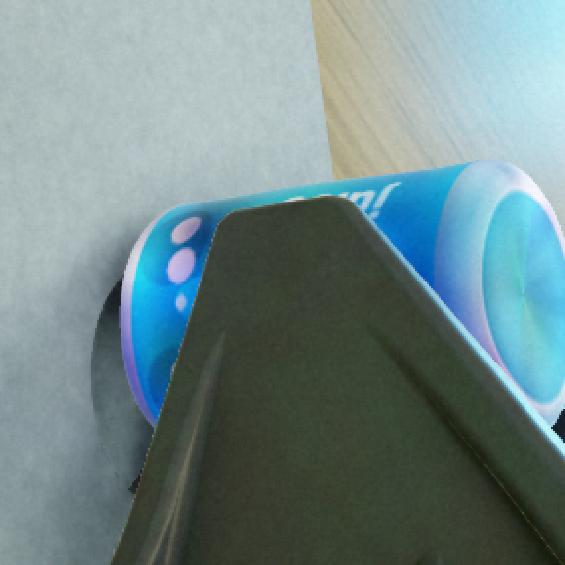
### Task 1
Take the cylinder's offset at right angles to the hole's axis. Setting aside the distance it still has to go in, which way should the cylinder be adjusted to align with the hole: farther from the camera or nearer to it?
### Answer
Farther
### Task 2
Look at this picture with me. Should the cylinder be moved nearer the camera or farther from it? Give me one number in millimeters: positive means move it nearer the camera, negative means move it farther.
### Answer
-2.4 mm
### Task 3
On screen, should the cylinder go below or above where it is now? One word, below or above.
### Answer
below
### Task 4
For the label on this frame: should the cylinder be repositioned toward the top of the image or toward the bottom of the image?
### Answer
Bottom
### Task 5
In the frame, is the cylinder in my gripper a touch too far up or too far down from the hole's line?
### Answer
up
